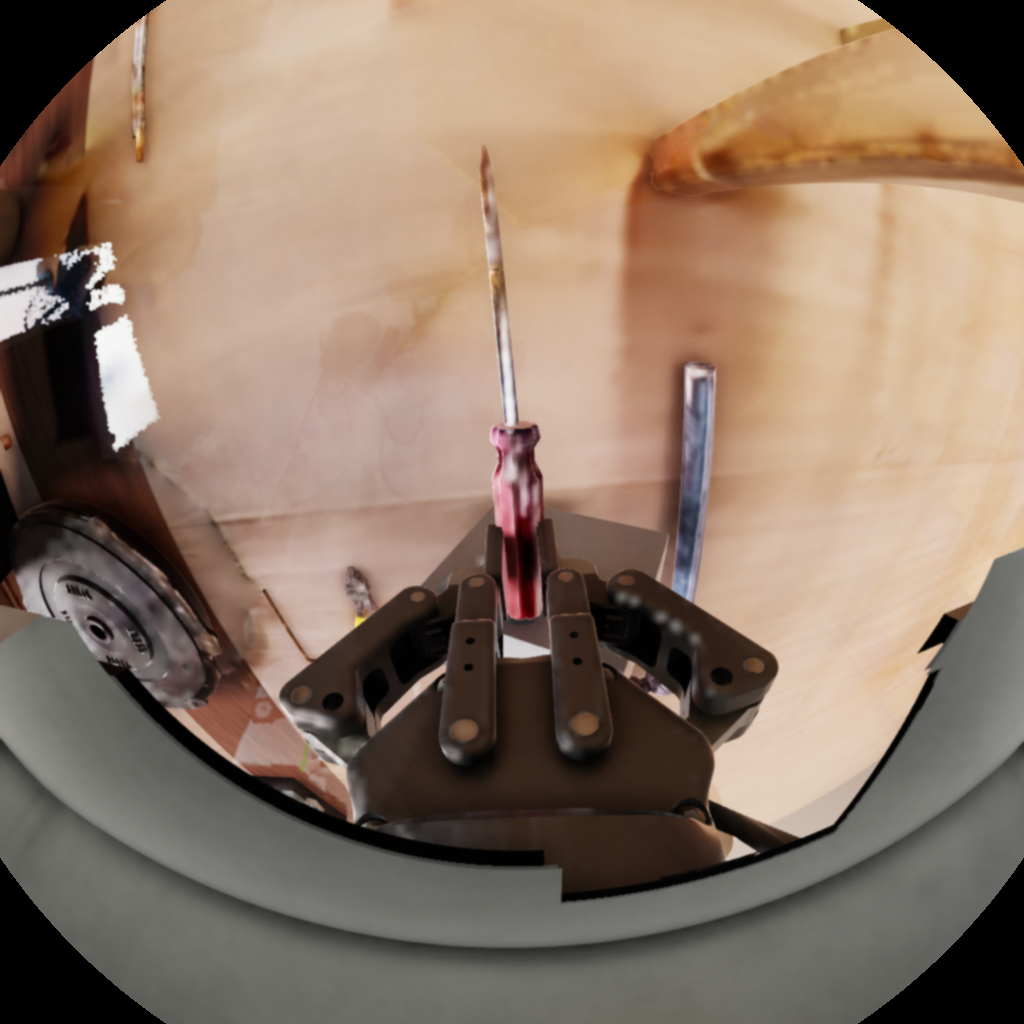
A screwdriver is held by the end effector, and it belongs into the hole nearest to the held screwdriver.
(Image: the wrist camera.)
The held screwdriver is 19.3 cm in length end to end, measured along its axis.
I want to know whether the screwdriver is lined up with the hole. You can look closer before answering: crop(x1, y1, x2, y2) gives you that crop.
crop(420, 480, 640, 700)
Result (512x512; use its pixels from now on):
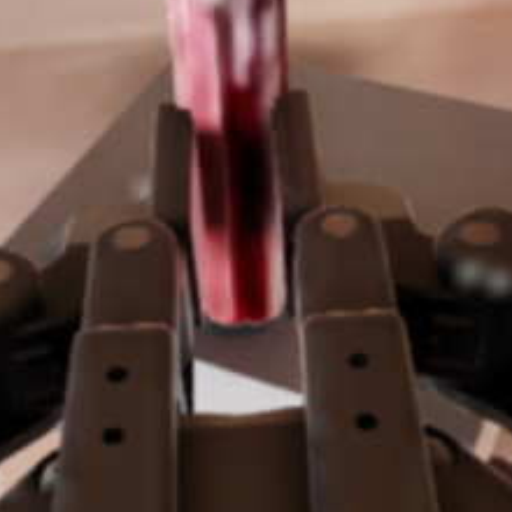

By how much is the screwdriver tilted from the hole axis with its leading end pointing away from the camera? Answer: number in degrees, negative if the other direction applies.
-11

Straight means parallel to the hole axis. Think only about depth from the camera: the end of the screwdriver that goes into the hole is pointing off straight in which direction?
Toward the camera

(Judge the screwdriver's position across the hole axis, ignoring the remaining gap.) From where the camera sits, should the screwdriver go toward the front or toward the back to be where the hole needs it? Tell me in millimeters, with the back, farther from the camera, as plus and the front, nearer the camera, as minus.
+5 mm

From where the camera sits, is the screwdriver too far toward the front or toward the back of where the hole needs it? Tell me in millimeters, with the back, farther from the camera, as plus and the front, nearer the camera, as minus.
-5 mm

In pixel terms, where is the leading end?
[243, 304]

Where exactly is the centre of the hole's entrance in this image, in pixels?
[234, 295]

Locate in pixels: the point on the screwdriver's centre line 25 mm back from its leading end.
[236, 194]

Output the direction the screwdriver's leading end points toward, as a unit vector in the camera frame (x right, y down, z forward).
[0.07, 0.92, 0.39]

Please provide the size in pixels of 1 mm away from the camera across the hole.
3.6

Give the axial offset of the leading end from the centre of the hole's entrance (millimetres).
3

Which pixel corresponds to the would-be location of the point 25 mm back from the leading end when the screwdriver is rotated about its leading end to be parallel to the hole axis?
[236, 210]

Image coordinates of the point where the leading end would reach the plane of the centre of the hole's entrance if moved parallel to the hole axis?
[244, 314]
